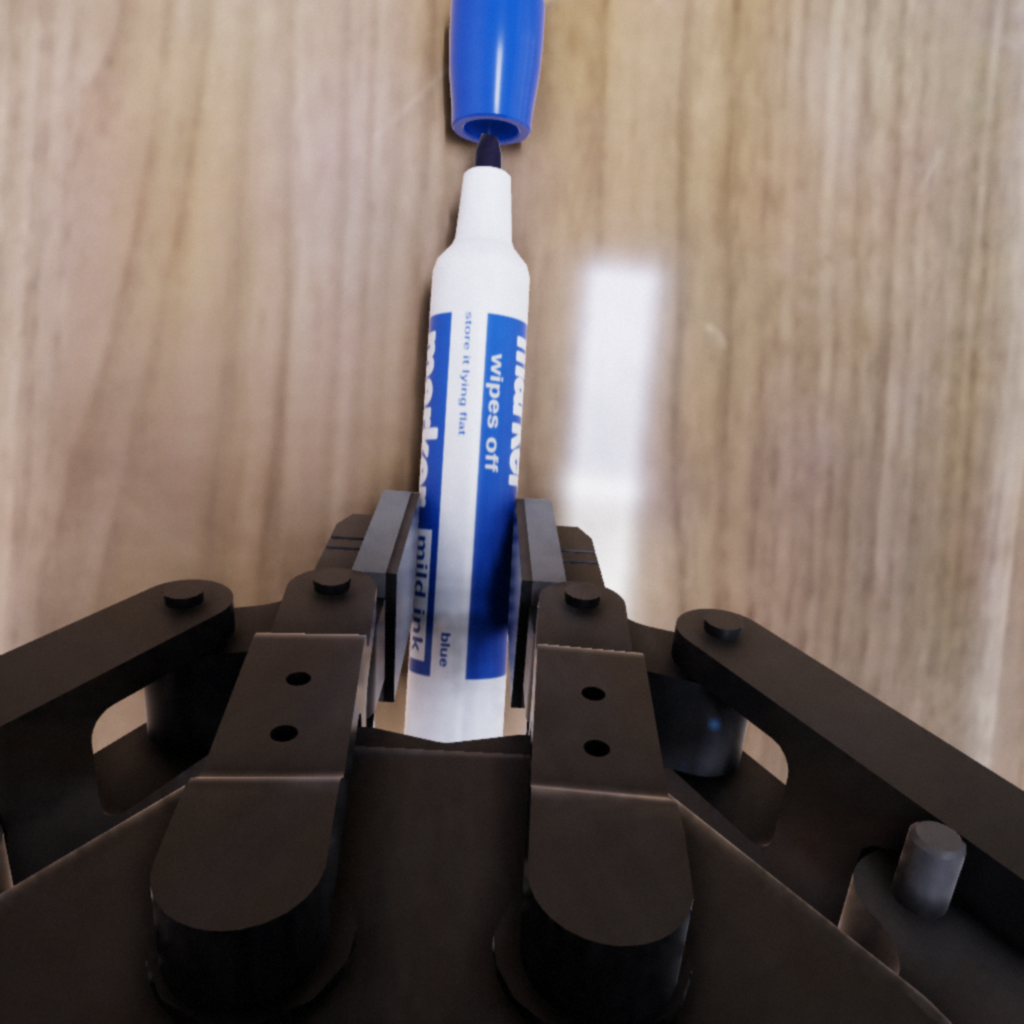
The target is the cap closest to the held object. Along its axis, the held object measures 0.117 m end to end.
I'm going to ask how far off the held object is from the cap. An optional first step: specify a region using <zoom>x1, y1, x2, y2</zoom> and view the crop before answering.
<zoom>350, 50, 600, 300</zoom>
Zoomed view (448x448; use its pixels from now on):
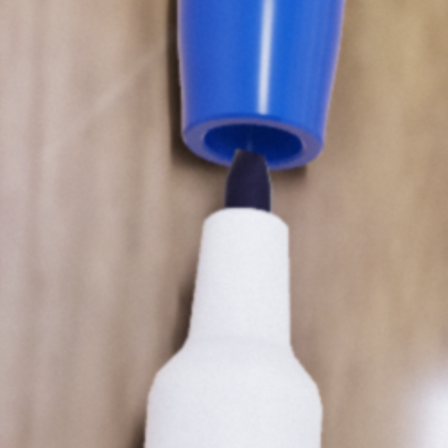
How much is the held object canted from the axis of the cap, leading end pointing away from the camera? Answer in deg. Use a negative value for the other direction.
4
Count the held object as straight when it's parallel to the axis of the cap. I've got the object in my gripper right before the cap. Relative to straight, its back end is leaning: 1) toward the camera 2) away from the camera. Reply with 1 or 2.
1
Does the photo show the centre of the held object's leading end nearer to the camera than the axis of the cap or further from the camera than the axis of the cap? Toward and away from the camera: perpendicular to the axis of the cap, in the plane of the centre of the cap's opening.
nearer
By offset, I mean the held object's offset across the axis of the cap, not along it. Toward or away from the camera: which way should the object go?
Away from the camera
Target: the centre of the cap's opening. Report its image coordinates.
[252, 145]
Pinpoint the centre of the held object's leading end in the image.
[245, 143]
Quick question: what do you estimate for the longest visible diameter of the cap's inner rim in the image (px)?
98 px
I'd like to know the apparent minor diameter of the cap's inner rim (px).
38 px
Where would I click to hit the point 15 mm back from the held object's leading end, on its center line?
[237, 287]
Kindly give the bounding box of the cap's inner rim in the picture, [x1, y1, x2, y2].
[204, 125, 302, 163]
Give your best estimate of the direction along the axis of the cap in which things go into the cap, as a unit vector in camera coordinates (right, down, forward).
[0.06, -1.00, -0.06]
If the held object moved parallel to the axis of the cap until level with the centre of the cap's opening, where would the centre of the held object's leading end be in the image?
[247, 123]
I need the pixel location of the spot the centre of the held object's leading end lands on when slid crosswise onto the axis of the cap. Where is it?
[251, 164]
